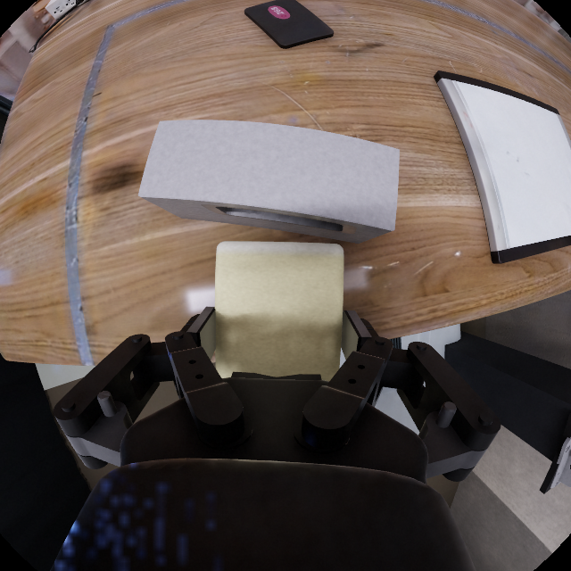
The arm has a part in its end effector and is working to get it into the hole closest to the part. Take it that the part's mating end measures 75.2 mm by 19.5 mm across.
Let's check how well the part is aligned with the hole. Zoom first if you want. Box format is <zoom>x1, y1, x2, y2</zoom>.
<zoom>130, 160, 410, 440</zoom>
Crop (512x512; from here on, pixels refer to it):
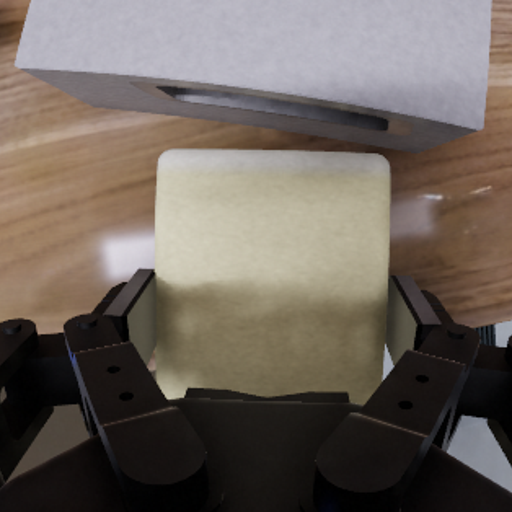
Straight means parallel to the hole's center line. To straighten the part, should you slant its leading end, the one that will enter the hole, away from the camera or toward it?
toward
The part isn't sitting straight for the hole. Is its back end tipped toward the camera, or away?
Toward
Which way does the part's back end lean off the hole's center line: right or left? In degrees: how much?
Right, 7°
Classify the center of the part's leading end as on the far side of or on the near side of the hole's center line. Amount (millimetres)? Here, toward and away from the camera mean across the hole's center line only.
Hard to tell from this view: probably between 9 mm to the near side and 3 mm to the far side. I'd look again from closer, or from another side.
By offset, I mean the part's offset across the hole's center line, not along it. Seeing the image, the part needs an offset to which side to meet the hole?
The left
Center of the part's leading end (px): [278, 152]
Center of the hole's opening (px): [276, 107]
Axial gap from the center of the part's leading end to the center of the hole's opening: 15 mm
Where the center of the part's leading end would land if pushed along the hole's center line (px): [285, 108]
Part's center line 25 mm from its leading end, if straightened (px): [266, 230]
